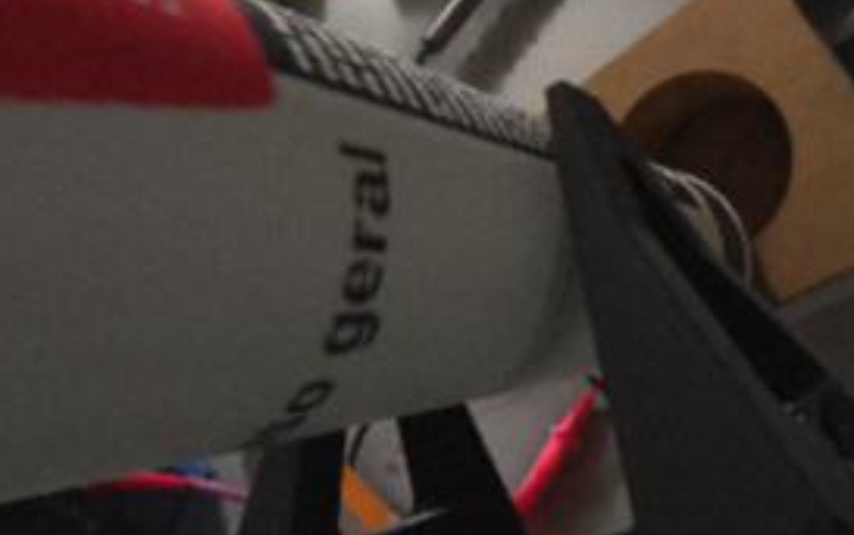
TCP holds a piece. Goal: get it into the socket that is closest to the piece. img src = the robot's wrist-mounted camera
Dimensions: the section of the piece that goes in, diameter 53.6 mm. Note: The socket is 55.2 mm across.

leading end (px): (657, 265)
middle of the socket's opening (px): (692, 165)
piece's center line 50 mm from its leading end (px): (577, 257)
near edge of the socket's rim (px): (788, 186)
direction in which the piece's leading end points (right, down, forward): [0.53, 0.09, 0.84]
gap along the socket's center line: 3 mm
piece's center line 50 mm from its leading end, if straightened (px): (565, 254)
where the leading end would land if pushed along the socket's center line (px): (660, 266)

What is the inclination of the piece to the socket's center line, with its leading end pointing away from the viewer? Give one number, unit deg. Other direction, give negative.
+4

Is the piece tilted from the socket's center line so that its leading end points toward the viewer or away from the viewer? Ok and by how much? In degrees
away, 4 deg

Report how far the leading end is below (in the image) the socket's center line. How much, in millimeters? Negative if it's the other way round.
+30

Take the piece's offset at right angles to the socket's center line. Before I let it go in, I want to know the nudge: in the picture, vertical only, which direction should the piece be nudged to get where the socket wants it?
Up
